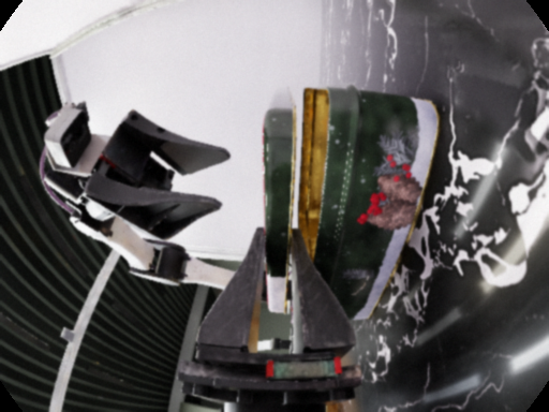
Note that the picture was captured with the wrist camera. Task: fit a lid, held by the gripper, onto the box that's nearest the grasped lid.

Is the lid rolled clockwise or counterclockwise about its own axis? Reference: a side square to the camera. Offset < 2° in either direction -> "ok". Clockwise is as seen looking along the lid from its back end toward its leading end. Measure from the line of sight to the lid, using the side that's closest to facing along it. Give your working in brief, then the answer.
Across its leading end, its midline runs from (287, 253) to (292, 91)
Square to the camera, that would run from (287, 276) to (290, 98)
So it's rolled about 30° clockwise
So: clockwise

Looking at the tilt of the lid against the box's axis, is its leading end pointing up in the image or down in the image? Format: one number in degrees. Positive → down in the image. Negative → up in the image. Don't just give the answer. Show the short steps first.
Leading end at (289, 187)
10 mm back along its center line: (279, 187)
If it were straight, that would be at (279, 187)
The difference has a component of 0.1 px down in the image
At about 1.07 px/mm, that's 0.1 / 1.07 = 0.1 mm
Its back end leans asin(0.1 / 10) = 1° that way, so its leading end points up in the image
So: -1

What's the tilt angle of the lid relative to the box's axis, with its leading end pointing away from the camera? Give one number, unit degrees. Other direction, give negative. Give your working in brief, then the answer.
If it were straight, the lid would be seen about 89° from end-on
It's seen about 88° from end-on
Its back end leans 89 - 88 = 1° towards the camera, so its leading end points away from the camera
So: 1

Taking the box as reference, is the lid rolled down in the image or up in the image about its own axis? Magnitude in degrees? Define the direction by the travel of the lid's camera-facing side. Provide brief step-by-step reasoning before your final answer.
Across its leading end, its midline runs from (287, 253) to (292, 91)
Matched to the box, that would run from (287, 257) to (292, 90)
So it's rolled about 4° down in the image
So: down, 4°
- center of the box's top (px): (306, 185)
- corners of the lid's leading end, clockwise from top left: (290, 84), (298, 110), (286, 321), (287, 210)
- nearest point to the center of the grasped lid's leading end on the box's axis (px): (290, 185)
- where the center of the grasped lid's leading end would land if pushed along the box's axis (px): (304, 188)
